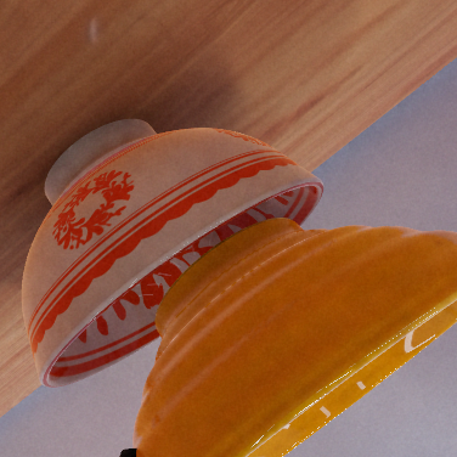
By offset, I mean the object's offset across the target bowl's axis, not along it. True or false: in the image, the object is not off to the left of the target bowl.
True

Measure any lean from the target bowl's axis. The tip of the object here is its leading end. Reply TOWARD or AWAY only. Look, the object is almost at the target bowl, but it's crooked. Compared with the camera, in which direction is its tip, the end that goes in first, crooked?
AWAY

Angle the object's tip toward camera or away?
toward

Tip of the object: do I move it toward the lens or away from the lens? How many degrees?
Toward the lens, 12°

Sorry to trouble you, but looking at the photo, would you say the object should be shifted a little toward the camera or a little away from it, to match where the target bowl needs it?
away

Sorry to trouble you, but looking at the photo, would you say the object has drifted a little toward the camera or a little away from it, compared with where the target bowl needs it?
toward
